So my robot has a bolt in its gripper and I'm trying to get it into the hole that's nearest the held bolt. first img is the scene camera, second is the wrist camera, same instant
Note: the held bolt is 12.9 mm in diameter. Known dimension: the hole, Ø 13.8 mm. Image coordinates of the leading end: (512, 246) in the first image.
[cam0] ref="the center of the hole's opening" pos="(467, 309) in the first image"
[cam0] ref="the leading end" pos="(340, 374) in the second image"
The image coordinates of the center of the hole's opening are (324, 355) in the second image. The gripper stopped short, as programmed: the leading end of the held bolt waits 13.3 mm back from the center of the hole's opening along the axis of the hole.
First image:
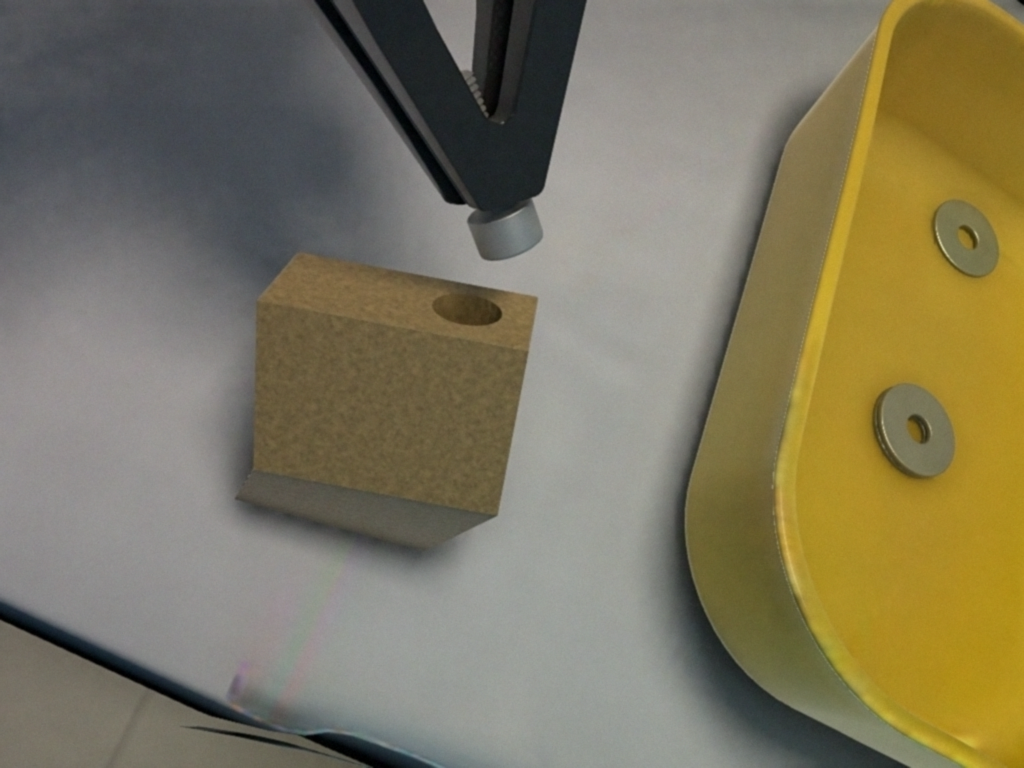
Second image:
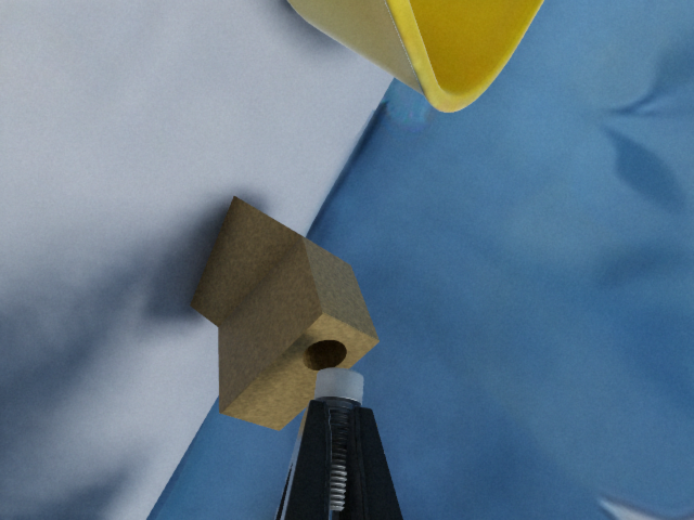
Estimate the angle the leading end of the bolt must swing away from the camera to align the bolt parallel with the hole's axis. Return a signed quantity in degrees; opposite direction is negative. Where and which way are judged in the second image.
20
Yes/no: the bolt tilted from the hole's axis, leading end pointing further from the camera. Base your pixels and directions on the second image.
No
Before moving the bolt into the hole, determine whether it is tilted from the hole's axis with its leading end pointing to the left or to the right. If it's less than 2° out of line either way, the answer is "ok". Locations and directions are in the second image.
Right
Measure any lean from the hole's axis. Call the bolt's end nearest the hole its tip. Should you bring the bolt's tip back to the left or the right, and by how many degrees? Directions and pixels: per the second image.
The left, 20°
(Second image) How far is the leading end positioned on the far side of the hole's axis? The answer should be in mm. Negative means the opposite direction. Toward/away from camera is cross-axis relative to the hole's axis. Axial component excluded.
-6.5
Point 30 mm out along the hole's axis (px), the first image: (489, 159)
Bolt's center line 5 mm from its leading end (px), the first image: (503, 222)
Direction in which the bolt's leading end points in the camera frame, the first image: [0.33, 0.82, 0.46]
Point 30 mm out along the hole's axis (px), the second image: (346, 444)
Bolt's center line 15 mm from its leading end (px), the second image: (335, 430)
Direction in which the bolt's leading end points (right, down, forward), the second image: [0.09, -0.86, 0.51]
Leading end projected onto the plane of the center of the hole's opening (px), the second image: (331, 339)
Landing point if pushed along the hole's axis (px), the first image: (502, 308)
